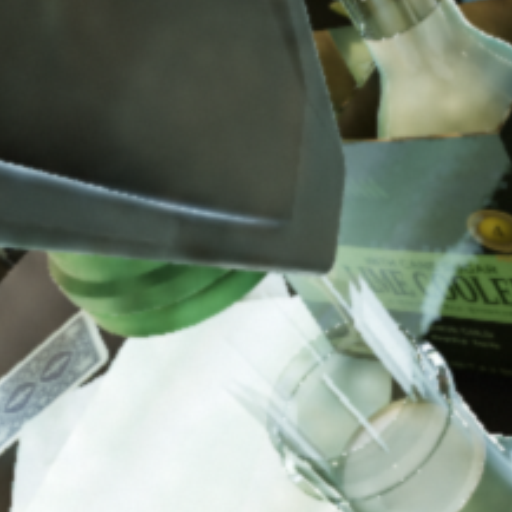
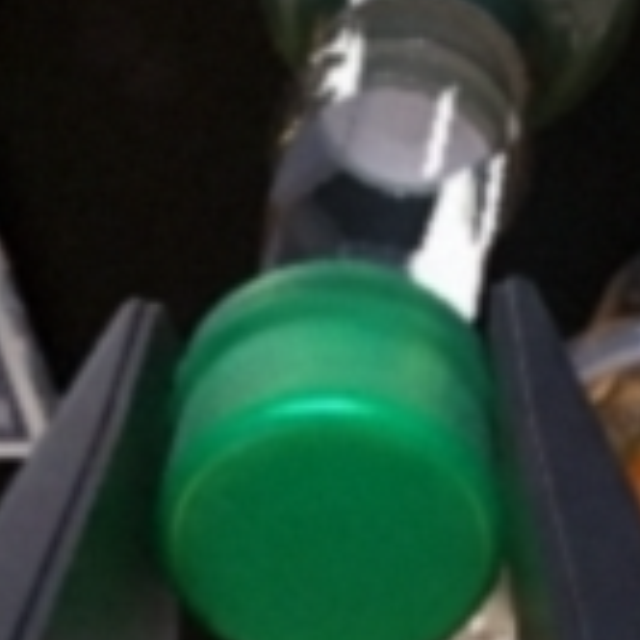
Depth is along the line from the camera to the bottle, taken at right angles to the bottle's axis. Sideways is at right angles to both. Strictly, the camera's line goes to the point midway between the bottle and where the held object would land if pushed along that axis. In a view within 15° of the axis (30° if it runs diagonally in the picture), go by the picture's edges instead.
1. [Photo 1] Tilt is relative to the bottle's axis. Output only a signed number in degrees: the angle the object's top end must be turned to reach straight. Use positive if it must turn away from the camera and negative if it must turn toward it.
5
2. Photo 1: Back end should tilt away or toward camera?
away
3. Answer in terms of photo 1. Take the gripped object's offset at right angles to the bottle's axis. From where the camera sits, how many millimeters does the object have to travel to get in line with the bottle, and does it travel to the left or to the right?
2.3 mm, to the right
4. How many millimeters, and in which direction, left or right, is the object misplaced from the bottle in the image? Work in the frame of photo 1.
2.3 mm, left
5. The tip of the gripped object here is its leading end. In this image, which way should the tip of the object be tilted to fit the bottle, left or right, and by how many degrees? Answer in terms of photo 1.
Right, 8 degrees
